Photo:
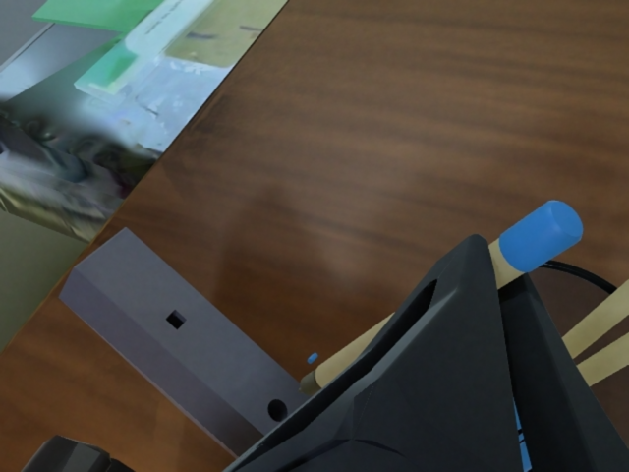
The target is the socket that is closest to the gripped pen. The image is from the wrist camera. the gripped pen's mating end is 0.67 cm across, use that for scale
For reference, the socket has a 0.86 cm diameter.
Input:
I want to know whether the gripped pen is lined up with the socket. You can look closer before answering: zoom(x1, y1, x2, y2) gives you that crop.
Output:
zoom(190, 282, 380, 472)
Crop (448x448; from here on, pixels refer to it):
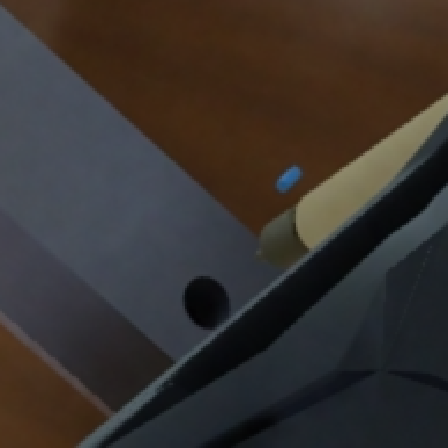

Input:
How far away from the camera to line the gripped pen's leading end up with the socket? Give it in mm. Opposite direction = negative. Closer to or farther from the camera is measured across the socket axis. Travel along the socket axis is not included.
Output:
9.0

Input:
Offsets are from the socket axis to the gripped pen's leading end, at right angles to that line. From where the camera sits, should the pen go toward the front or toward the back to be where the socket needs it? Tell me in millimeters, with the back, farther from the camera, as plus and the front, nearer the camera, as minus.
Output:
+9.0 mm

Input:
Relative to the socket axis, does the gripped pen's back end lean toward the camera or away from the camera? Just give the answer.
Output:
Toward

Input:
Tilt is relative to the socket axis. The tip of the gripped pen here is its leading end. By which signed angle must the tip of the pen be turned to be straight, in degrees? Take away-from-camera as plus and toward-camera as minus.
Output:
-6°

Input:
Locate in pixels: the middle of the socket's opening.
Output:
(206, 302)

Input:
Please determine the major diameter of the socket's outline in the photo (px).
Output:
55 px

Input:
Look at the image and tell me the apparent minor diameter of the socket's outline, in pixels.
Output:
44 px

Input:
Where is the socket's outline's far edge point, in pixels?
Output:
(225, 290)

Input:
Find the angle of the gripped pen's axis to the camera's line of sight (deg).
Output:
31°

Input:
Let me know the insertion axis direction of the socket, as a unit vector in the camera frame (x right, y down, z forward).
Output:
[-0.52, 0.51, 0.68]

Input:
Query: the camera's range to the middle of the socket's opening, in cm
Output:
23.5 cm

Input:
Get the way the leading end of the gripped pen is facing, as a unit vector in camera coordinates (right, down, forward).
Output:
[-0.45, 0.49, 0.75]

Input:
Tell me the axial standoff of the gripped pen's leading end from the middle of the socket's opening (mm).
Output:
30.4 mm

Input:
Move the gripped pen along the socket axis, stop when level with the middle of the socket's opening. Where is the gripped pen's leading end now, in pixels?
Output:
(162, 322)

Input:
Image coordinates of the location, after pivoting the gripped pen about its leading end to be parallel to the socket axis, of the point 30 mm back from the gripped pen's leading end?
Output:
(375, 181)

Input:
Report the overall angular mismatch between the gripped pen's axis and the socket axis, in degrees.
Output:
6°
